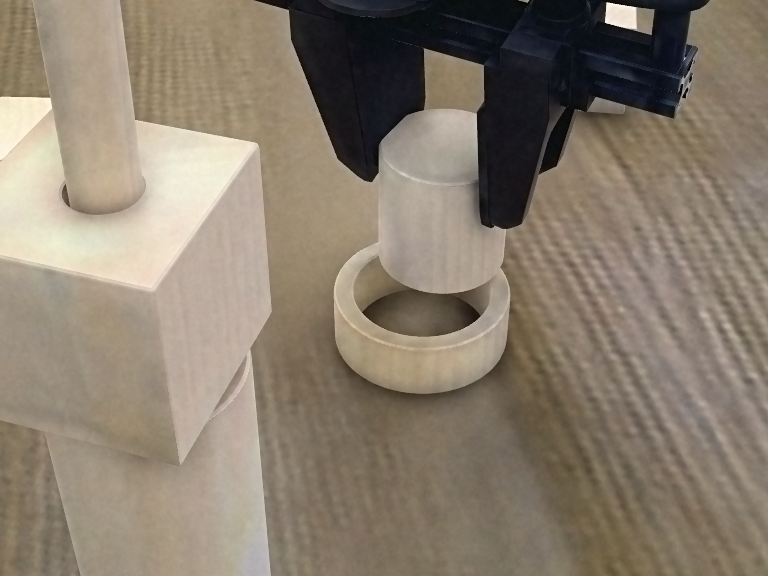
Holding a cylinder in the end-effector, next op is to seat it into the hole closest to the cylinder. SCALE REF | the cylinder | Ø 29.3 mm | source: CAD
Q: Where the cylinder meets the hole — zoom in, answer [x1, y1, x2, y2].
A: [260, 100, 590, 430]
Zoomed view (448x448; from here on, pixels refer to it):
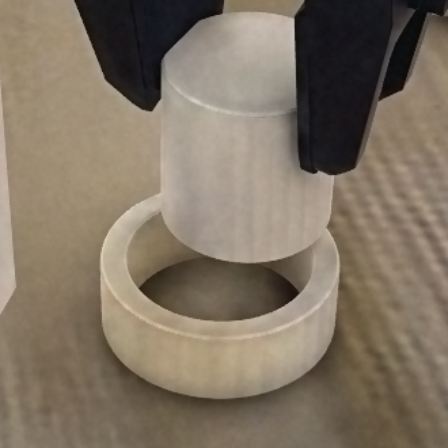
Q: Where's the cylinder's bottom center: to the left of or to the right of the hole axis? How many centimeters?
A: Right, 0.4 cm
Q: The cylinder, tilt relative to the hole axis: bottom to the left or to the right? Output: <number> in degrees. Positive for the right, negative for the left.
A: 0
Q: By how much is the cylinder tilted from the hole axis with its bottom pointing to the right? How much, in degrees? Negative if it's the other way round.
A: 0
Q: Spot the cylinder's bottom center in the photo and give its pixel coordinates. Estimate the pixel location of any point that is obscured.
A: [245, 207]
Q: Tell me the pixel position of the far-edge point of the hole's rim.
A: [222, 196]
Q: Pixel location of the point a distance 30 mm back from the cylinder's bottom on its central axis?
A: [252, 63]
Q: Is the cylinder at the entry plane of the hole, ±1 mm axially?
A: No
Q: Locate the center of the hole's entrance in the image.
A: [220, 255]
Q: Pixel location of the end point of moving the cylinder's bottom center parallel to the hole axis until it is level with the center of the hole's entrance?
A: [244, 244]
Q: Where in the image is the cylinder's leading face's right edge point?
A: [330, 210]
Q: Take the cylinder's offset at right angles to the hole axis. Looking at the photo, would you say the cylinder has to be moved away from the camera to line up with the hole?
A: No
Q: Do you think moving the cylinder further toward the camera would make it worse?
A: No
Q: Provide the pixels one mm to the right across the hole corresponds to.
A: 5.7
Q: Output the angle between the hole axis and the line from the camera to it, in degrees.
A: 49°
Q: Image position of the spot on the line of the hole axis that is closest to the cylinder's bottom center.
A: [221, 217]
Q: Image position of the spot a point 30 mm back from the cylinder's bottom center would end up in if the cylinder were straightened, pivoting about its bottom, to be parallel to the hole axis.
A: [251, 63]
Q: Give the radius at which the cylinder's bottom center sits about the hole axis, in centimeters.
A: 0.5 cm
